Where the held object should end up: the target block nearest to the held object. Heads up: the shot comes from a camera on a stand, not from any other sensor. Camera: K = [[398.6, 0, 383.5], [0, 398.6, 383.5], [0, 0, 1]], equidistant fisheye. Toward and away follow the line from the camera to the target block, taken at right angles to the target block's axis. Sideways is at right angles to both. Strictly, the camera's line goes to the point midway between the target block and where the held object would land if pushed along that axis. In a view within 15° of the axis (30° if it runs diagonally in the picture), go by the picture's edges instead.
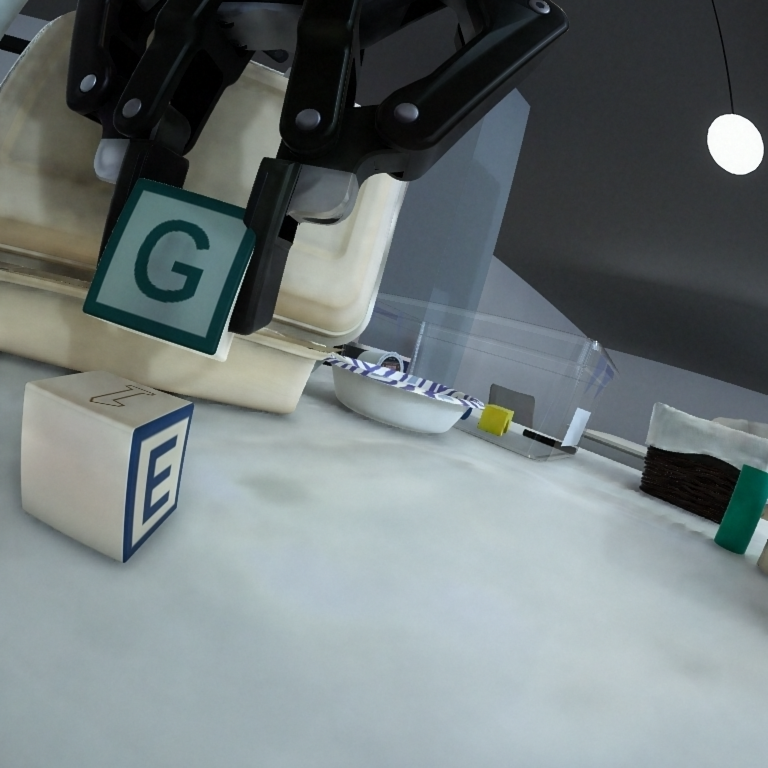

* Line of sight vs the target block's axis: 74°

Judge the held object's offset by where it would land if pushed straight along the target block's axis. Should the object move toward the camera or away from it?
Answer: toward
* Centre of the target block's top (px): (114, 393)

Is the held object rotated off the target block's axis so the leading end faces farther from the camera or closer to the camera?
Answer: Closer
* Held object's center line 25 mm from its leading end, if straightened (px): (192, 232)

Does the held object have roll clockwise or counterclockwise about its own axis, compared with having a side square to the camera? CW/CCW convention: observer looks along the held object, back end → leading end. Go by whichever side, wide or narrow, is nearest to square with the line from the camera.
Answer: Clockwise

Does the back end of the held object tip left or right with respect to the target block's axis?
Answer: Right

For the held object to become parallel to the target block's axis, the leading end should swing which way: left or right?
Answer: Right

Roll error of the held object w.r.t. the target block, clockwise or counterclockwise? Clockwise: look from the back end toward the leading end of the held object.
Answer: Counterclockwise
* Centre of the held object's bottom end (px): (160, 340)
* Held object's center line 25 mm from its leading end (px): (198, 238)

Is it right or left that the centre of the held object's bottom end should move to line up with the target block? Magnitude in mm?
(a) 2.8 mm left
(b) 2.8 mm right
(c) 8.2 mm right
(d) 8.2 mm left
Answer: d

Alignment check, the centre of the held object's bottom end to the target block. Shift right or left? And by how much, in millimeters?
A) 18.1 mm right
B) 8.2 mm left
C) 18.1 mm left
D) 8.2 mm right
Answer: B
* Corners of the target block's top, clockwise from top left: (22, 380), (100, 368), (196, 402), (136, 430)
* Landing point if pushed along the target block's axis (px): (148, 396)

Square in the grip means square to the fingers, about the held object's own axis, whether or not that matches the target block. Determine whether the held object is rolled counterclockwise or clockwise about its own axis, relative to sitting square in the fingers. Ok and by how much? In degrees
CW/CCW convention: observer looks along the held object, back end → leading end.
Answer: Counterclockwise, 13°
